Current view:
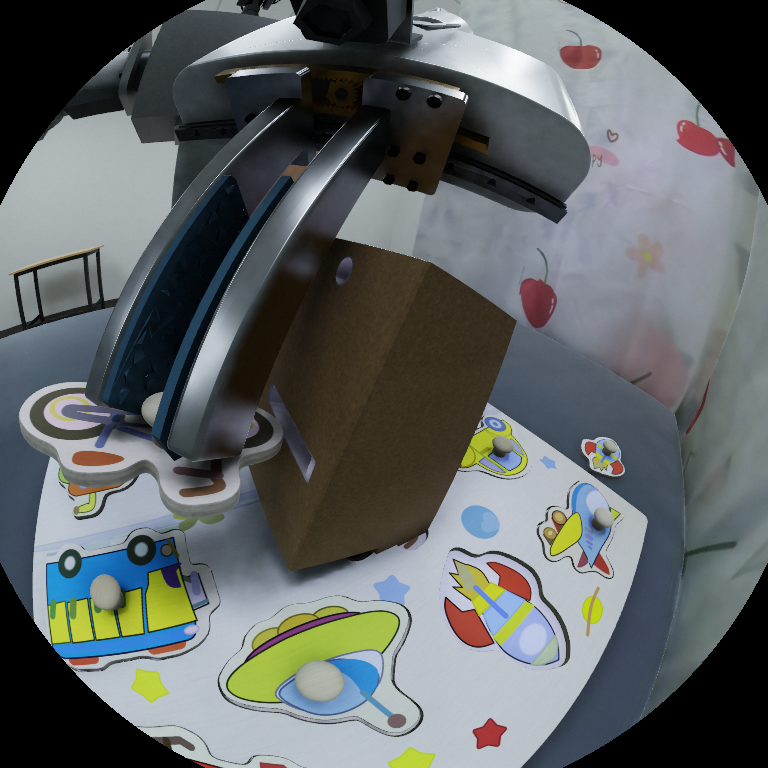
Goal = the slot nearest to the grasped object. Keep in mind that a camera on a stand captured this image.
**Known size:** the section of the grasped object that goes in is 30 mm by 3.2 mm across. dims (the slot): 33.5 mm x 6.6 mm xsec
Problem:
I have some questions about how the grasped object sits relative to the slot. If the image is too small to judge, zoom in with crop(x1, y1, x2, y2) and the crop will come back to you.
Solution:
crop(70, 260, 460, 650)
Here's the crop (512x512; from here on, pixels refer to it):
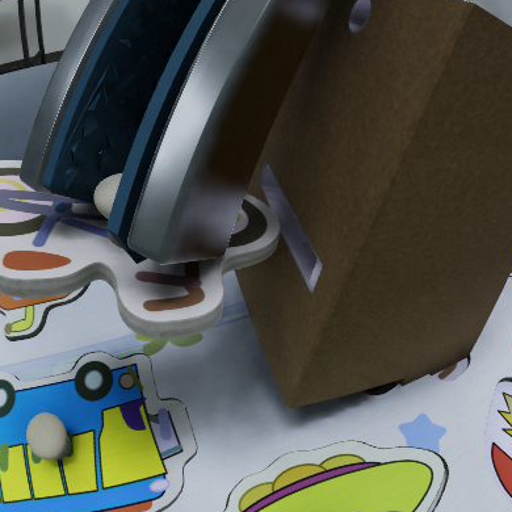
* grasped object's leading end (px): [276, 221]
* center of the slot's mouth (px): [284, 216]
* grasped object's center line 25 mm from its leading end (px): [158, 214]
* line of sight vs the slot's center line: 67°
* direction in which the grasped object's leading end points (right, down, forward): [0.75, 0.11, 0.65]
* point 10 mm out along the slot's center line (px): [238, 214]
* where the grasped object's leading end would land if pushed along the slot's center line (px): [281, 222]
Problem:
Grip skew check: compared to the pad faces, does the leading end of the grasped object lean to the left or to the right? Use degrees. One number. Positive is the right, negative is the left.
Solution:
51
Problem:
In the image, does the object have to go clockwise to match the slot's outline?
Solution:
Yes.
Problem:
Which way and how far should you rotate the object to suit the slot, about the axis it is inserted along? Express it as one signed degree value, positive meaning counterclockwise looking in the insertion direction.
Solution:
-9°
